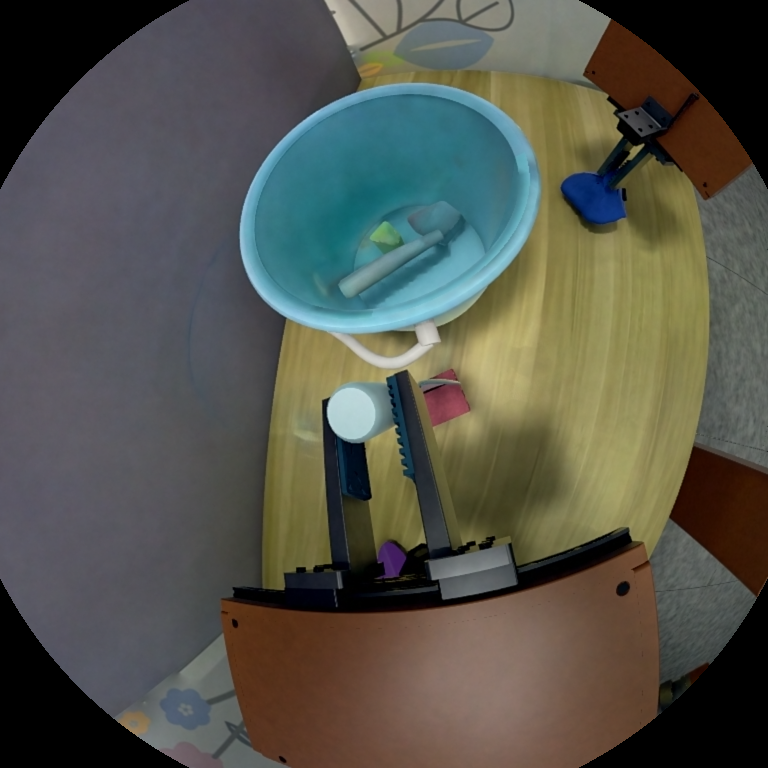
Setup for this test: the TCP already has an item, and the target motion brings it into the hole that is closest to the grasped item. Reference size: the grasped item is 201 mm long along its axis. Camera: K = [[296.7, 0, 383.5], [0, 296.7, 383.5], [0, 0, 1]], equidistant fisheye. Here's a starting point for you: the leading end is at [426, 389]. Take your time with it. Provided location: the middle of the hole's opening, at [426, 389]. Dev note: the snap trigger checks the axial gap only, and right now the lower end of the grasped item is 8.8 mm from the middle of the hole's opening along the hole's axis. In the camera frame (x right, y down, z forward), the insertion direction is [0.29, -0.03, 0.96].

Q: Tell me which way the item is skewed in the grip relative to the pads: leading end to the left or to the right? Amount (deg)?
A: 0.3° right

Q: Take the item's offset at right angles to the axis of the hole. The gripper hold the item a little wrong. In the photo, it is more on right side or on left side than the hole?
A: Right side

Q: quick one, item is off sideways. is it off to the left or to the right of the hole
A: to the right

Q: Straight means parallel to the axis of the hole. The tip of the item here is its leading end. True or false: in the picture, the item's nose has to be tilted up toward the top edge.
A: True

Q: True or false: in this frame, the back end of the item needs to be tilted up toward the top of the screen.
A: False
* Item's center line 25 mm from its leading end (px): [422, 389]
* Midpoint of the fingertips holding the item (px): [373, 398]
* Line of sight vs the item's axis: 8.4°
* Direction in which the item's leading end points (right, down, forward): [0.28, 0.00, 0.96]
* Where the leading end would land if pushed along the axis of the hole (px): [427, 389]
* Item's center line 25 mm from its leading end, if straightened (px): [422, 390]
